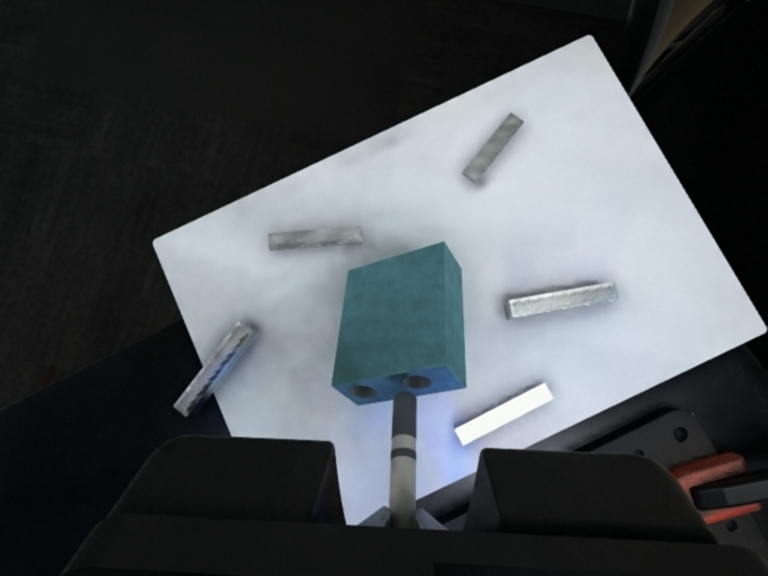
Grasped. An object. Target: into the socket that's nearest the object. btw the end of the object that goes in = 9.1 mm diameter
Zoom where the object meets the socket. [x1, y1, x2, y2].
[340, 340, 460, 460]
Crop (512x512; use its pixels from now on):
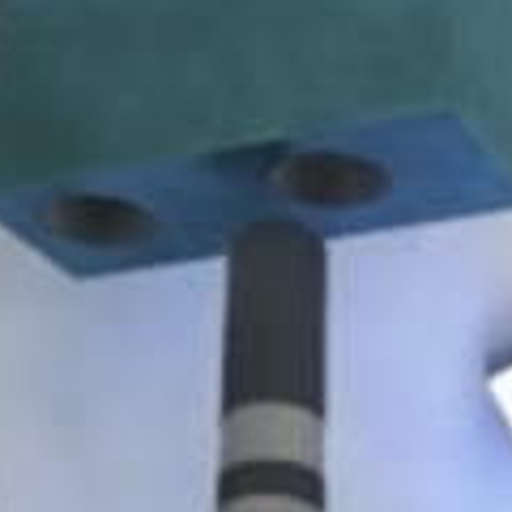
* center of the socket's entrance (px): (328, 180)
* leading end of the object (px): (277, 243)
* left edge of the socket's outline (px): (268, 177)
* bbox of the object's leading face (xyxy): [227, 215, 327, 269]
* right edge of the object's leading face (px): (327, 244)
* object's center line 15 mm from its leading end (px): (273, 394)
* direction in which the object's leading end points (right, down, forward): [0.05, -0.71, 0.71]
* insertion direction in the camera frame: [0.07, -0.80, 0.60]
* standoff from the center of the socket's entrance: 7 mm
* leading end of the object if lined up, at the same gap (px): (327, 246)
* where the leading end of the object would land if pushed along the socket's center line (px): (280, 177)
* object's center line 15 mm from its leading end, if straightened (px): (270, 404)
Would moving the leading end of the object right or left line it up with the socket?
right
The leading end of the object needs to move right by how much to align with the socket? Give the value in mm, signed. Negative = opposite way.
5
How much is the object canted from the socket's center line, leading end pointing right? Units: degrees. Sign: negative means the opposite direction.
-1
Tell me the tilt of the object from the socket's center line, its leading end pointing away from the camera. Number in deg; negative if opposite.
8
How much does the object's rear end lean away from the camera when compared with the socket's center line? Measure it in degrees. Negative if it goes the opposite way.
-8
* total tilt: 8 degrees
